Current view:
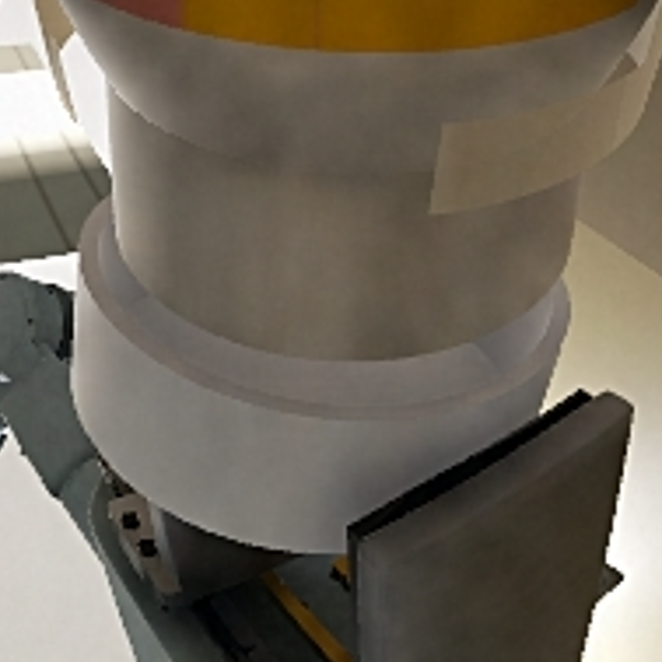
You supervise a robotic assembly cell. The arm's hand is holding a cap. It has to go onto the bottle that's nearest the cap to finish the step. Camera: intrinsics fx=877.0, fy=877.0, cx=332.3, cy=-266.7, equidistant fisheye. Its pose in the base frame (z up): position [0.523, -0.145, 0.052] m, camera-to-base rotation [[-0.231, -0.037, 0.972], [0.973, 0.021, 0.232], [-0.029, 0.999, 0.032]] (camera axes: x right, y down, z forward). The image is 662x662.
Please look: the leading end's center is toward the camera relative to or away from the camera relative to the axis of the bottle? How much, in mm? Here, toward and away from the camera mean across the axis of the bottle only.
1 mm away

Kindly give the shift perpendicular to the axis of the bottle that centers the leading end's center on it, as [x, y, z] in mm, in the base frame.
[-1.1, 1.3, 0.0]

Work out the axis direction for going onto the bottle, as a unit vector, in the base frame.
[0.00, 0.00, -1.00]

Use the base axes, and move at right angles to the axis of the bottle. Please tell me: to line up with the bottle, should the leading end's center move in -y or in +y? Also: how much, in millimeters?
1 mm +y

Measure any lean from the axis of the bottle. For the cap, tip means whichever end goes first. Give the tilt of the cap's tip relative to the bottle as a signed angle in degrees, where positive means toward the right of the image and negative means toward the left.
+7°

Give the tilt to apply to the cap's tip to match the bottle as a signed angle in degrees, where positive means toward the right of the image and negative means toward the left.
-7°

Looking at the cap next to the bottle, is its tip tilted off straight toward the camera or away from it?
Its tip is tilted off away from the camera.

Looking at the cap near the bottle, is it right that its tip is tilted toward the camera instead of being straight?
No

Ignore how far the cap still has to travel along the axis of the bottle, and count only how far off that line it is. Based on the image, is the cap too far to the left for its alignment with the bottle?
Yes

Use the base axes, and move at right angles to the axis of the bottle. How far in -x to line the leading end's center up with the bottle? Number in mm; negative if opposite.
1

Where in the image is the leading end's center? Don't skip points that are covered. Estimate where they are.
(328, 262)

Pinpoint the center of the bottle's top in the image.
(344, 214)

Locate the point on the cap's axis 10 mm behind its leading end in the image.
(314, 333)

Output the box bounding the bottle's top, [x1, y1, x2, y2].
[114, 117, 572, 361]

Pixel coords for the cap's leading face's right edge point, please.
(565, 282)

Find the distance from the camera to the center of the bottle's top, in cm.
9.4 cm

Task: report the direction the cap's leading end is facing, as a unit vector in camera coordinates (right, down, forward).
[0.15, -0.99, 0.05]

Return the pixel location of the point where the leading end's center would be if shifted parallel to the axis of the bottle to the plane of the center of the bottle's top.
(329, 210)

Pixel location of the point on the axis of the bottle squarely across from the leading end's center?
(342, 266)
